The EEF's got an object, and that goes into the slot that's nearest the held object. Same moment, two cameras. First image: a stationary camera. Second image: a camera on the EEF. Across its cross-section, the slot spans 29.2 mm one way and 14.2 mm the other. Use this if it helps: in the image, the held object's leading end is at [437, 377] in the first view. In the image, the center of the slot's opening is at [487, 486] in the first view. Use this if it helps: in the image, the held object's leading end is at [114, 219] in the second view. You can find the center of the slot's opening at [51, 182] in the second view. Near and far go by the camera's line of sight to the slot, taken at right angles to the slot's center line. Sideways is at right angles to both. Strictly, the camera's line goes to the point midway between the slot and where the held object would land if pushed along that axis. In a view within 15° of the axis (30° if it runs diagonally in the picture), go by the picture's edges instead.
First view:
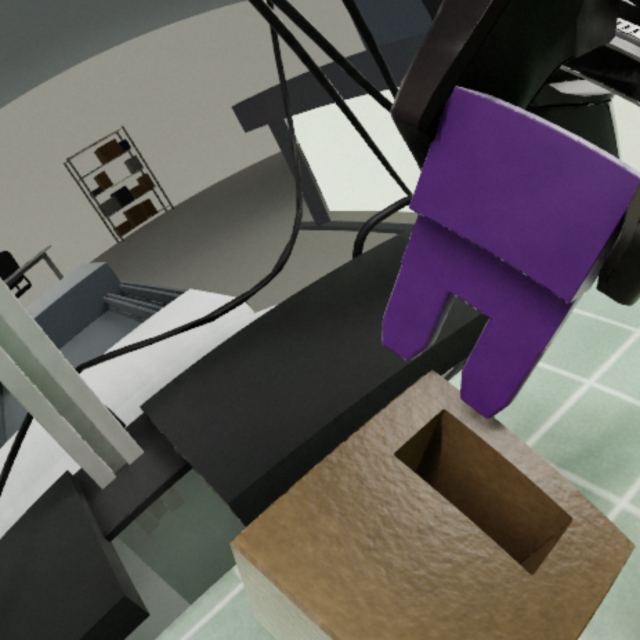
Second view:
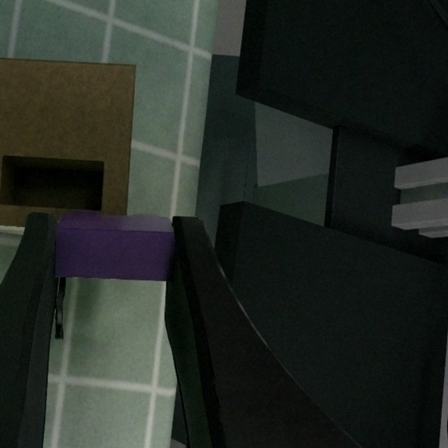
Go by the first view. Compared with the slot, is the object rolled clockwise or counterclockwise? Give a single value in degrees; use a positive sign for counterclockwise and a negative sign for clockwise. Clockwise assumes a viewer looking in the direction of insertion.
1
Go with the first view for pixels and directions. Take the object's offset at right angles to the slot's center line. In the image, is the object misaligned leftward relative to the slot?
Yes
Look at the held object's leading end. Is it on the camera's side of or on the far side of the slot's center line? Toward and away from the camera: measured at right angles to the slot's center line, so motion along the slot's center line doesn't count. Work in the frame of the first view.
far side
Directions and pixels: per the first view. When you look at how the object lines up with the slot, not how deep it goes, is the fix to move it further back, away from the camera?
No
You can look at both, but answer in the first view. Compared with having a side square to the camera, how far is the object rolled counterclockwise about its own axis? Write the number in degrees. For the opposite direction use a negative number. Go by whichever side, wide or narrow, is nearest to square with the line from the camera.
-17
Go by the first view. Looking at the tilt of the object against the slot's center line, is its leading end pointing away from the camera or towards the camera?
towards
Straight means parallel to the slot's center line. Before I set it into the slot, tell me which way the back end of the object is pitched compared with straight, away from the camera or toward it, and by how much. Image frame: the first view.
Away from the camera by 12°
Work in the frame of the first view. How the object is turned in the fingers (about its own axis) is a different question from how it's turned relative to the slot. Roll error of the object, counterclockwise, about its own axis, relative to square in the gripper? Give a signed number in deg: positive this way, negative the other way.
-1
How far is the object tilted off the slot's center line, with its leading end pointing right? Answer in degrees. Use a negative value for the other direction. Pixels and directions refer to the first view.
-3
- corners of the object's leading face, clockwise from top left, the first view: [377, 344], [389, 337], [498, 414], [488, 423]
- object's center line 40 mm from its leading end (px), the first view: [538, 170]
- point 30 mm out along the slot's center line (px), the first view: [572, 367]
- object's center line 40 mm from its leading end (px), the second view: [114, 248]
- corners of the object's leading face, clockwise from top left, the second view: [72, 210], [158, 213], [157, 227], [72, 224]
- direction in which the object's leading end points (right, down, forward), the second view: [0.05, -0.17, 0.98]
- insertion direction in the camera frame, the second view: [0.04, 0.04, 1.00]
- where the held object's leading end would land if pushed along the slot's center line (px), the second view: [114, 219]
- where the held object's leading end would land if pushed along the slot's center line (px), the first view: [433, 388]
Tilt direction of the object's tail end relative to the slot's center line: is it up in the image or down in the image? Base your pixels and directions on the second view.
down
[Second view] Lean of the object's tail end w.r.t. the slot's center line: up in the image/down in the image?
down
